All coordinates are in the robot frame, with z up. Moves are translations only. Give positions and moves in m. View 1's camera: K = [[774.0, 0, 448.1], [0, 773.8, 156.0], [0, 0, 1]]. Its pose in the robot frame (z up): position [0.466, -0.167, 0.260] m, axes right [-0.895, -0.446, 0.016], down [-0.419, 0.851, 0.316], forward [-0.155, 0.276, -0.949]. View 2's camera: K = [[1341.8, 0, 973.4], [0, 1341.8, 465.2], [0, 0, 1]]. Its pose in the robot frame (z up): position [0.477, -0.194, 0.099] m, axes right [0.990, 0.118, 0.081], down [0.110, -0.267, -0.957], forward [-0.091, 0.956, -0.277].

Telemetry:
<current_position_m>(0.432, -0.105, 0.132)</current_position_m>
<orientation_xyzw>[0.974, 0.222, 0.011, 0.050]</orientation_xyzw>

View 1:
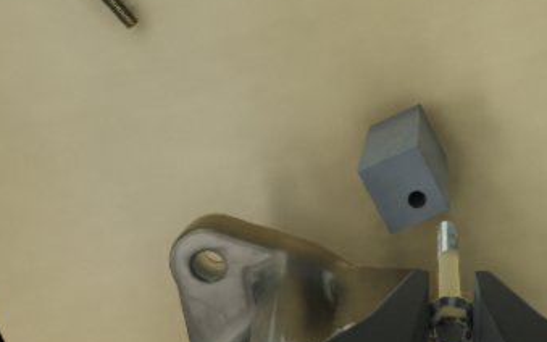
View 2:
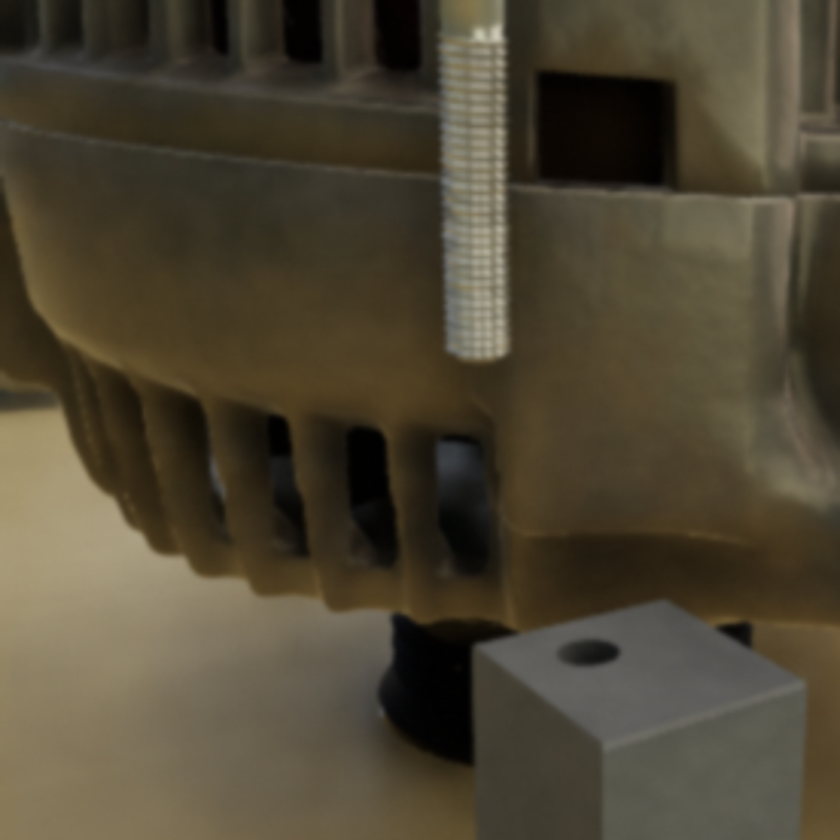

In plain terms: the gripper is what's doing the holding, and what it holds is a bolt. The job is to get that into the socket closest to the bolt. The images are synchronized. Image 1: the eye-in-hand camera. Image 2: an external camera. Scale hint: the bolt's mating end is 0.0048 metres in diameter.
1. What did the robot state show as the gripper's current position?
(0.432, -0.105, 0.132)
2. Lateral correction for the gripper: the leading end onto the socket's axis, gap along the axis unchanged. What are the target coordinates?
(0.439, -0.099, 0.132)
